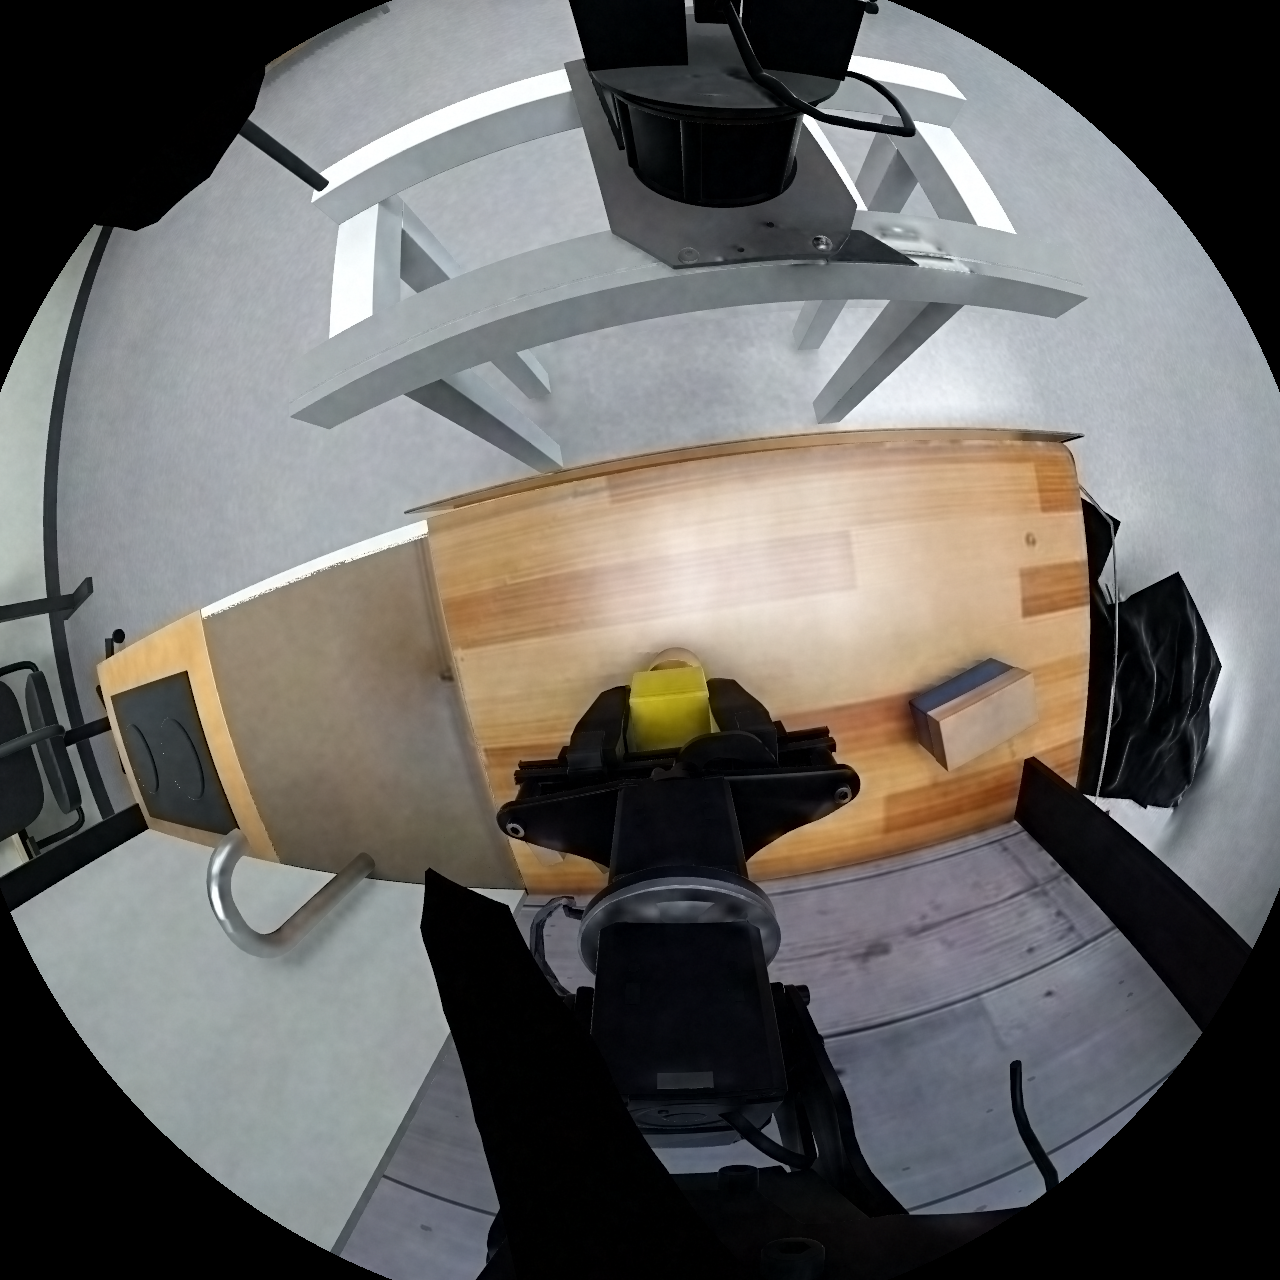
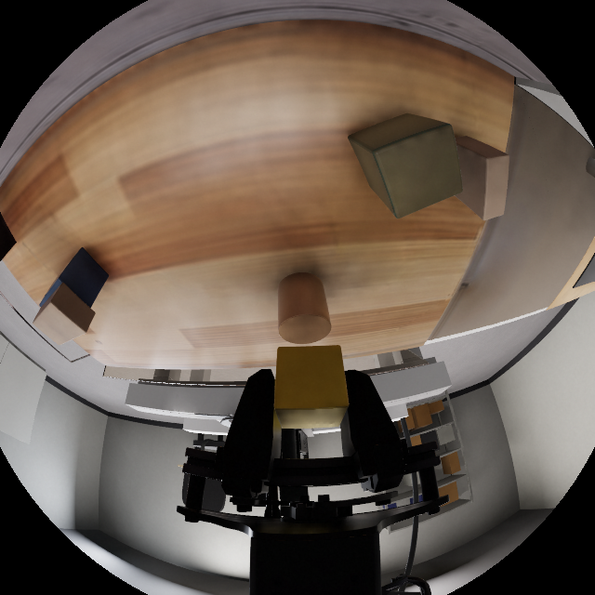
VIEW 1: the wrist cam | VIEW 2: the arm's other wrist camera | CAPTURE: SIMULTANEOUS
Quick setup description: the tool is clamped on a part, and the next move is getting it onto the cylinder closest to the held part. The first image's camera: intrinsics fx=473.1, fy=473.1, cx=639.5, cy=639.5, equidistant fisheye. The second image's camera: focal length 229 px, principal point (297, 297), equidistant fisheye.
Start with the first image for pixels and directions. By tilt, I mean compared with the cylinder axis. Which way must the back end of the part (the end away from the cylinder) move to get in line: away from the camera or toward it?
Toward it
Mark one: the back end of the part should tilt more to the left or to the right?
left
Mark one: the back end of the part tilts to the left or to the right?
right
